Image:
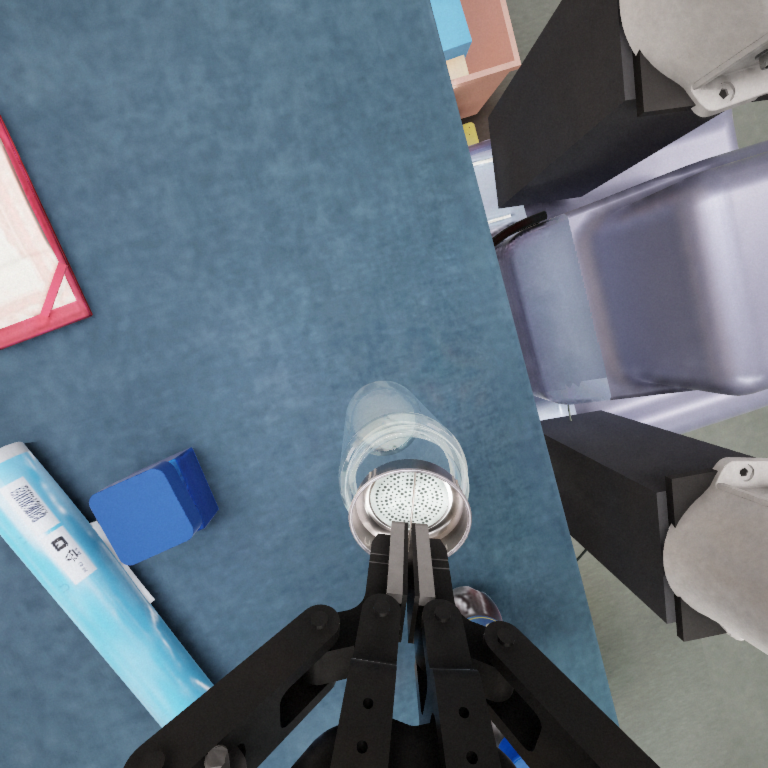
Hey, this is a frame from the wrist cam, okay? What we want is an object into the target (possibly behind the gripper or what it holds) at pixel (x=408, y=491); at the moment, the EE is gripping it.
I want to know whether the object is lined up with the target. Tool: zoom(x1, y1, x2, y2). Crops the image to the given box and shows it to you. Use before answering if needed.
zoom(290, 410, 480, 600)
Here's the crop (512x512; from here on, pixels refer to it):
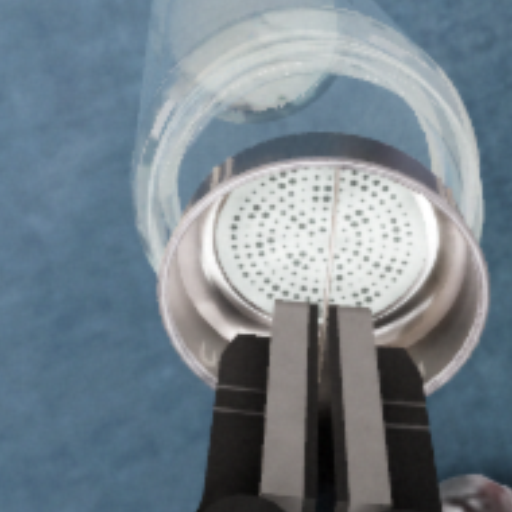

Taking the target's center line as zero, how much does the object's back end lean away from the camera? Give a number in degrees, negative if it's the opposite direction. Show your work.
Leading end at [321, 239]
20 mm back along its center line: [323, 322]
If it were straight, that would be at [338, 289]
The difference has a component of 28.8 px away from the camera
At about 6.27 px/mm, that's 28.8 / 6.27 = 4.6 mm
Its back end leans asin(4.6 / 20) = 13° that way, so its leading end points toward the camera
Final answer: 13

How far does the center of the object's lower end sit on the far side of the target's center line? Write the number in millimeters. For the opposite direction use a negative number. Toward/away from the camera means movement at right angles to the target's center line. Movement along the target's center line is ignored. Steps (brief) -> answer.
Leading end at [321, 239], target at [319, 220]
Gap along the axis ≈ 9.1 mm
Pushed straight in, it lands at [314, 220]
Its miss has a component of 1.6 px toward the camera
Scale that way ≈ 5.46 px/mm
Offset = 1.6 / 5.46 = 0.3 mm
Final answer: -0.3

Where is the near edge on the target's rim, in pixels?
[270, 82]

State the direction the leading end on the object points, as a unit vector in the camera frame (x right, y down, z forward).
[0.04, -0.39, 0.92]

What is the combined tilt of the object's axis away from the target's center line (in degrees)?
17°
